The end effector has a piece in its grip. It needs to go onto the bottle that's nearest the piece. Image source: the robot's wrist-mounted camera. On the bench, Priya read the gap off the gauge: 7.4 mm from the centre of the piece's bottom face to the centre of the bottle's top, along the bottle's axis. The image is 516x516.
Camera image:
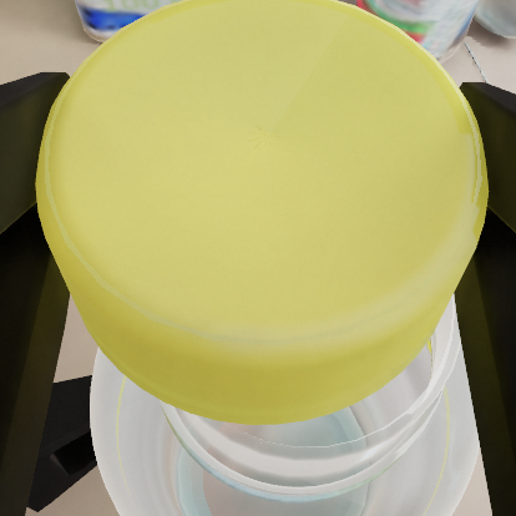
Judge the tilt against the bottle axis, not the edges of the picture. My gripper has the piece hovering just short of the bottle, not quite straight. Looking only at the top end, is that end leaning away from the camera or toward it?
Away from the camera.
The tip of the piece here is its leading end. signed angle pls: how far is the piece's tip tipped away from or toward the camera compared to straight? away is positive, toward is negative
-8°
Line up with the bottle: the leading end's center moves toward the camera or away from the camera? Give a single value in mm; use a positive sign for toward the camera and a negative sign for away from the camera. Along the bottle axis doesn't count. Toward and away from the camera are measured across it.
+3.9
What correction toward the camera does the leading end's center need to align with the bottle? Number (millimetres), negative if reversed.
+3.9
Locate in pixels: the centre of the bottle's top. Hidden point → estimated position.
[309, 294]
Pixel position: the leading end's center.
[266, 236]
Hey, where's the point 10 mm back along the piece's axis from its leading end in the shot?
[267, 187]
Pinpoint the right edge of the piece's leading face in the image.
[453, 250]
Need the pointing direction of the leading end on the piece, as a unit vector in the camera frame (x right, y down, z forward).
[-0.09, 0.55, 0.83]
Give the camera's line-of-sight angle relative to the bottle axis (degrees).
17
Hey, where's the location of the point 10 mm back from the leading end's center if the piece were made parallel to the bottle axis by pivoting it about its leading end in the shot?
[266, 200]
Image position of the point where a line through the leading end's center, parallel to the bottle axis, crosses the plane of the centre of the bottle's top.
[266, 259]
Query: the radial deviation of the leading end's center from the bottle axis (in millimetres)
6.7
